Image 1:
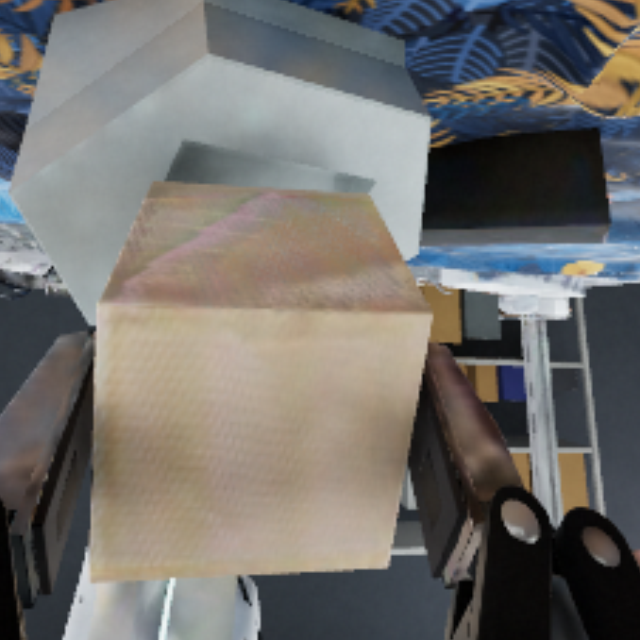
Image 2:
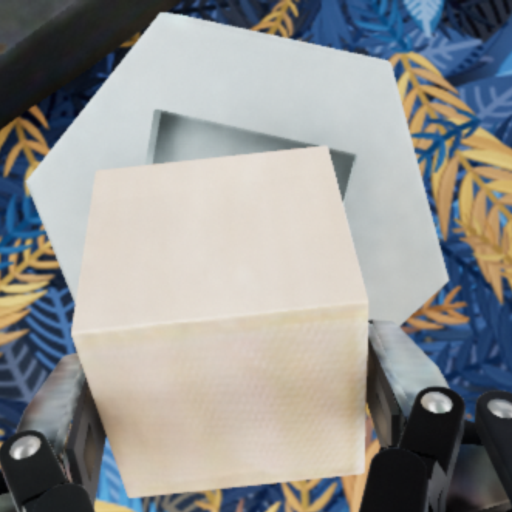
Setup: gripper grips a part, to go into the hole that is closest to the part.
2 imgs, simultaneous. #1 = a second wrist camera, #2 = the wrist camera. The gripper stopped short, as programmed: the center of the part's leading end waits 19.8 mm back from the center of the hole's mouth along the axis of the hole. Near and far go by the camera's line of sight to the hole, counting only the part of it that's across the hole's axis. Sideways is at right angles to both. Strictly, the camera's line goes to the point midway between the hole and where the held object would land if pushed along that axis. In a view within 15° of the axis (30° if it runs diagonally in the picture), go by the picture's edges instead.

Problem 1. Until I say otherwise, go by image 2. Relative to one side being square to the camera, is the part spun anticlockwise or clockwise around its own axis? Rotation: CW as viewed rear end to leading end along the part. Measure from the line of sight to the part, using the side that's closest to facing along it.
Anticlockwise
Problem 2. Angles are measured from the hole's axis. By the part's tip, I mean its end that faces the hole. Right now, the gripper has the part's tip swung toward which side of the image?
Left
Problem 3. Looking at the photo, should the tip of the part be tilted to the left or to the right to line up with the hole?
To the right.
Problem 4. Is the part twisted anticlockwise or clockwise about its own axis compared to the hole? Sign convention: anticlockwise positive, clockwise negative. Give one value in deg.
16
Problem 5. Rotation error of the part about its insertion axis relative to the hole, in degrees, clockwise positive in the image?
-16
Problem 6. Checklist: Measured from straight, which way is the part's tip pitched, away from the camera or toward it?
The tip is pitched 17° toward the camera.
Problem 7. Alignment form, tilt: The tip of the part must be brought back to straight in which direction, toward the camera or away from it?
The tip must be brought back 17° away from the camera.
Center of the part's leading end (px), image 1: (255, 285)
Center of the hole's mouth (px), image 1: (247, 230)
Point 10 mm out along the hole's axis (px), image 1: (250, 257)
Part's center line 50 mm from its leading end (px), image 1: (257, 418)
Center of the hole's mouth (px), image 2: (234, 230)
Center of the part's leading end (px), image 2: (223, 247)
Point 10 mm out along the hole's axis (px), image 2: (229, 239)
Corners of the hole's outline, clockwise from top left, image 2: (154, 108), (357, 154), (308, 344), (122, 300)
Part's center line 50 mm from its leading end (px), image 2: (232, 384)
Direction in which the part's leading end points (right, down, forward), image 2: [-0.06, -0.66, 0.74]
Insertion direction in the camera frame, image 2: [0.12, -0.30, 0.95]
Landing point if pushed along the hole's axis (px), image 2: (233, 230)
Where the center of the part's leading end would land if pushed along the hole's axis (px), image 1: (247, 230)
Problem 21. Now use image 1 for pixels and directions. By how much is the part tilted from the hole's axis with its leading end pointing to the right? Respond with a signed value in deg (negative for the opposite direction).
3
